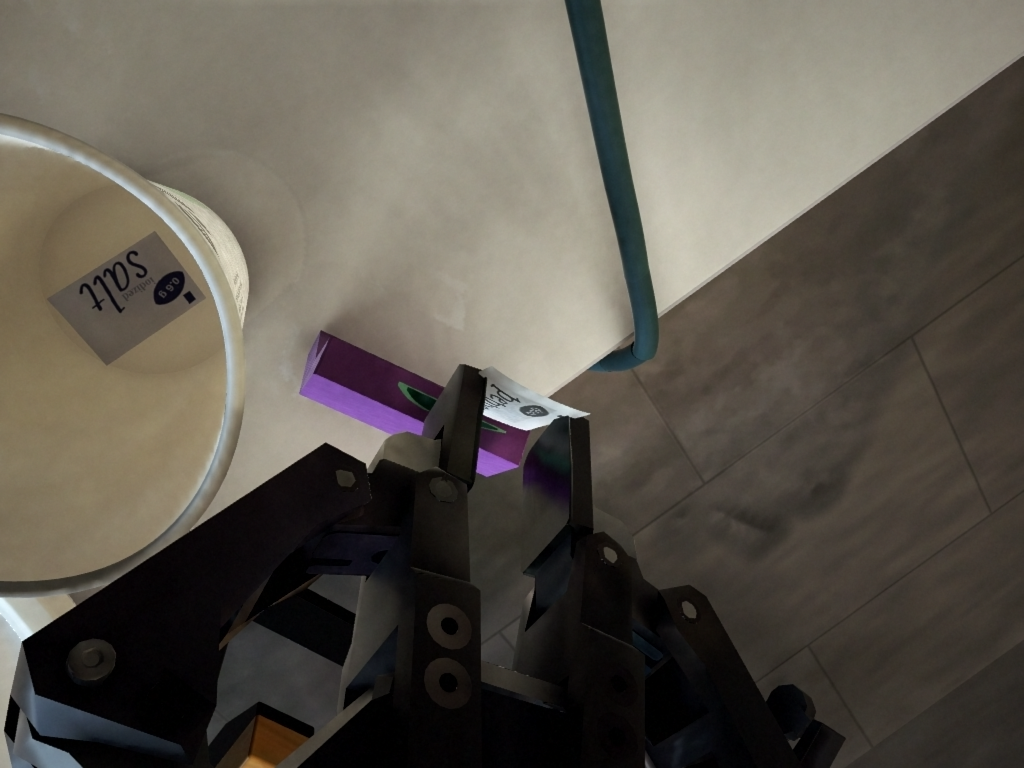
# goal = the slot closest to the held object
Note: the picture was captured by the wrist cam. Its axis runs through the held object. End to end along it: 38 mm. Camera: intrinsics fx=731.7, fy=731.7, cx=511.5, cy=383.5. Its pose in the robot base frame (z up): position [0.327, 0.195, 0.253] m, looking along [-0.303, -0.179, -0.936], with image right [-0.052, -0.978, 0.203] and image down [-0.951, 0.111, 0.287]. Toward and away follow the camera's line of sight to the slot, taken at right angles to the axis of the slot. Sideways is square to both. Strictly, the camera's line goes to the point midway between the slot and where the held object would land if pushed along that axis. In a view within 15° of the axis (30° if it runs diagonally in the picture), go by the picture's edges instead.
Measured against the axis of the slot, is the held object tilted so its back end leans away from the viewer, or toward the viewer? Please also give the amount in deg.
toward, 3.7°
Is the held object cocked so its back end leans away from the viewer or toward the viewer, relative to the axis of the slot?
toward
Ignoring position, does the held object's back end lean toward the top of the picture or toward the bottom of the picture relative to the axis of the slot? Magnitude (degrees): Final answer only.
down, 3.0°
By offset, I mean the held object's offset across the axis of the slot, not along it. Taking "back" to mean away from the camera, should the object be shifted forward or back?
forward
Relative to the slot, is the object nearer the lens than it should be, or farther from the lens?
Farther
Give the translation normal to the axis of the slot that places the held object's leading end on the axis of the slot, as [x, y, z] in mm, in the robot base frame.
[1.9, 8.2, 1.5]
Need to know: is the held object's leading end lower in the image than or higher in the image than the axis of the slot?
lower
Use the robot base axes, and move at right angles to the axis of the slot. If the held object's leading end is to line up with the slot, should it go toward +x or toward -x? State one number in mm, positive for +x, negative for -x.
1.9
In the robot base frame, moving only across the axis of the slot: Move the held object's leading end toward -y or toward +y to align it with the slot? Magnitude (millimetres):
+y, 8.2 mm
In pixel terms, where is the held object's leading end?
[484, 413]
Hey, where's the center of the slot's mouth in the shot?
[451, 413]
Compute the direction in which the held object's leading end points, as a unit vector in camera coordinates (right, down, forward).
[-0.38, 0.16, 0.91]
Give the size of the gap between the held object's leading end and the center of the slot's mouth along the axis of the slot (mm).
2.6 mm
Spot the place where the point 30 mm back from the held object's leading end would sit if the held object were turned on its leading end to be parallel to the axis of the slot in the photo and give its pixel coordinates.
[530, 388]
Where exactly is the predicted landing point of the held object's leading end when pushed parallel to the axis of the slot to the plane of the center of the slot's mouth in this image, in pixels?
[480, 415]
